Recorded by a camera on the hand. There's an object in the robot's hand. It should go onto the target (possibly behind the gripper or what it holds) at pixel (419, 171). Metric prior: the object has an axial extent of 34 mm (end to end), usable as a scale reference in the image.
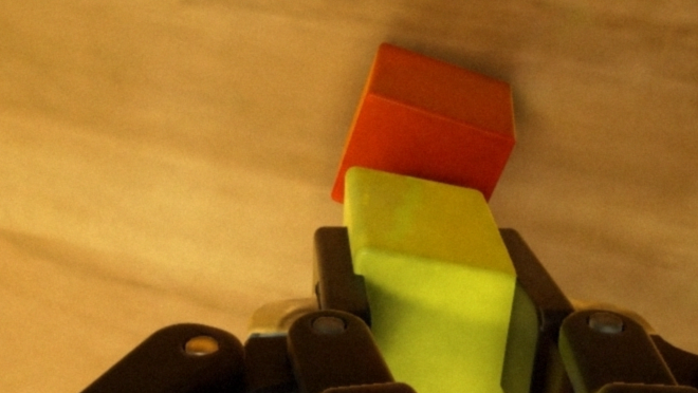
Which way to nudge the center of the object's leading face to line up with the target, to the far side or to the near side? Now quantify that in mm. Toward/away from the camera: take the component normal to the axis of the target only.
8.5 mm to the near side

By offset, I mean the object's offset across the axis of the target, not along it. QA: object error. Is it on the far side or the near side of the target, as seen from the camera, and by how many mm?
Far side, 8.5 mm

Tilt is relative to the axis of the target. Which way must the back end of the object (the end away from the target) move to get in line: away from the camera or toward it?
Away from the camera

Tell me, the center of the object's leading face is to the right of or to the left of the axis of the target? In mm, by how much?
0.3 mm left

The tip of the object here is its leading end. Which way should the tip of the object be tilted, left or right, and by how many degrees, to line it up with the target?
Right, 10 degrees

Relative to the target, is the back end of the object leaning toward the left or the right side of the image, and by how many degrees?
Toward the right side, 10 degrees
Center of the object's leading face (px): [409, 238]
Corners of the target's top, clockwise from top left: [367, 89], [518, 140], [467, 248], [327, 200]
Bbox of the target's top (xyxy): [327, 89, 518, 248]
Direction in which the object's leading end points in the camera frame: [0.02, -0.44, 0.90]
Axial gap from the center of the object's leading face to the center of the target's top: 14.0 mm
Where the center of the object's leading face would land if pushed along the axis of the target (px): [413, 205]
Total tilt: 11°
